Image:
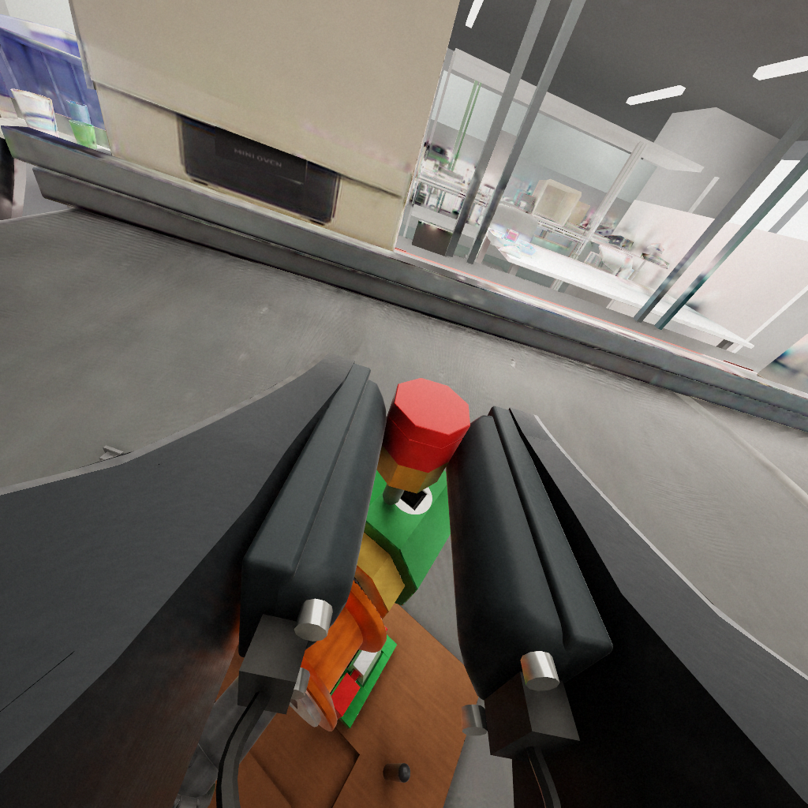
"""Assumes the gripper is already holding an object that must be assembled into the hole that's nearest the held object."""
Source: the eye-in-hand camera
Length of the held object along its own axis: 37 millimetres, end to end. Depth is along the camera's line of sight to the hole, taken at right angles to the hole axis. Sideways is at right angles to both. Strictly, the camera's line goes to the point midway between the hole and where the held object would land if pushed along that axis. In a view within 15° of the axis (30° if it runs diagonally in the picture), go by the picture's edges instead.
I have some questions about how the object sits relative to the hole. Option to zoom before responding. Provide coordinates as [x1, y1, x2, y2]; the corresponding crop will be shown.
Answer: [320, 410, 440, 530]
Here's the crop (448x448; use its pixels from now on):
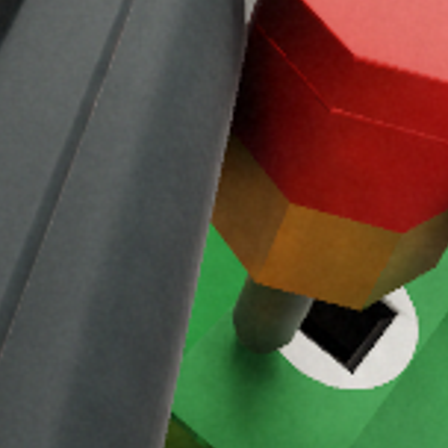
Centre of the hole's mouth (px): (340, 312)
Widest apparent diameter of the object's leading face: 62 px
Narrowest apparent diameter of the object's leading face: 52 px
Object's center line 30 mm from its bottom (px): (383, 60)
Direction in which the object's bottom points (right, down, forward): [-0.27, 0.73, 0.63]
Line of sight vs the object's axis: 34°
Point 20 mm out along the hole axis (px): (431, 151)

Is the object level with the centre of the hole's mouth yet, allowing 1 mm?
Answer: Yes
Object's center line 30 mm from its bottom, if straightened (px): (393, 61)
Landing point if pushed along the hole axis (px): (256, 339)

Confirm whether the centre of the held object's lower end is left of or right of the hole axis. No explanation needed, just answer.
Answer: Left

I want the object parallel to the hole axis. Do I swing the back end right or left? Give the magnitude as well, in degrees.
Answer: Right, 1°

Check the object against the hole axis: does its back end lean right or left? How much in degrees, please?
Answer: Left, 1°

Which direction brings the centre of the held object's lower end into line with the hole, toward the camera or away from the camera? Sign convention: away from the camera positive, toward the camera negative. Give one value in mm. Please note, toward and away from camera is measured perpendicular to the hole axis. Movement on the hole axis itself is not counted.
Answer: 6.0

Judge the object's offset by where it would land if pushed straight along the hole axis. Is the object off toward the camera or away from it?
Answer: toward

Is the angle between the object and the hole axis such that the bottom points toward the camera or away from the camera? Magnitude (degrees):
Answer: Away, 1°

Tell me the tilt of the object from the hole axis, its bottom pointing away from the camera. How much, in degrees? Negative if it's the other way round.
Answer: 1
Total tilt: 1°
